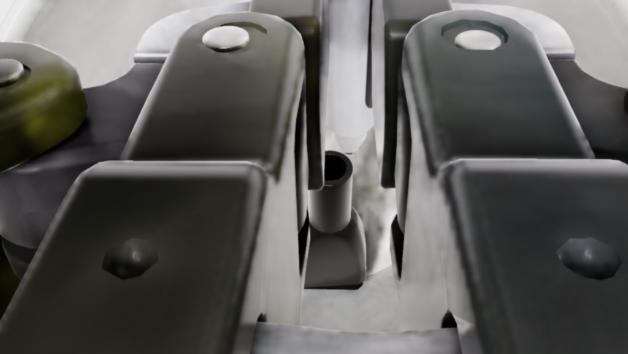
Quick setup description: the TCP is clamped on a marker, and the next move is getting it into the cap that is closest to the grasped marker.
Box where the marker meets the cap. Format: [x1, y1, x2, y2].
[230, 30, 430, 230]
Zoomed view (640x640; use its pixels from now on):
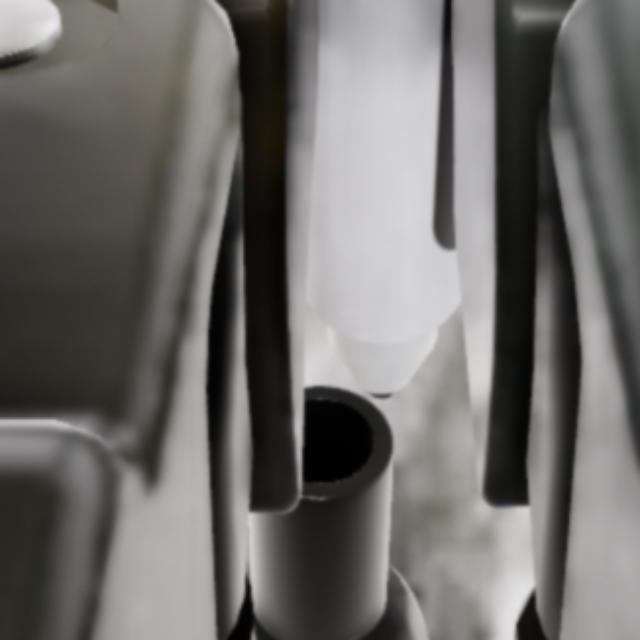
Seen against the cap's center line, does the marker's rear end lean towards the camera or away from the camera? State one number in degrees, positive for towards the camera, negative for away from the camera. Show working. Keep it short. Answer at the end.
If it were straight, the marker would be seen about 40° from end-on
It's seen about 28° from end-on
Its rear end leans 40 - 28 = 12° towards the camera, so its leading end points away from the camera
Final answer: 12
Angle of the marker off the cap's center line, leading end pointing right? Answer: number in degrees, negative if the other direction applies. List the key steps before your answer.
Leading end at (381, 396)
30 mm back along its center line: (386, 133)
If it were straight, that would be at (396, 43)
The difference has a component of 8.9 px left
At about 18.45 px/mm, that's 8.9 / 18.45 = 0.5 mm
Its rear end leans asin(0.5 / 30) = 1° that way, so its leading end points right
Final answer: 1
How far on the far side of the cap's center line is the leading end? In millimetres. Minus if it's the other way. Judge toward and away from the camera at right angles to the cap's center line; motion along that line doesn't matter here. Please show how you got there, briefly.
Leading end at (381, 396), cap at (320, 440)
Gap along the axis ≈ 8.4 mm
Pushed straight in, it lands at (378, 475)
Its miss has a component of 34.0 px towards the camera
Scale that way ≈ 11.48 px/mm
Offset = 34.0 / 11.48 = 3.0 mm
Final answer: -3.0
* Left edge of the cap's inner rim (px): (265, 438)
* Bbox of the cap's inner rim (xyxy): [266, 398, 374, 482]
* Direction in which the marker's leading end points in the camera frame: [0.03, 0.44, 0.90]
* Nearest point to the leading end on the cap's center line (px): (321, 360)
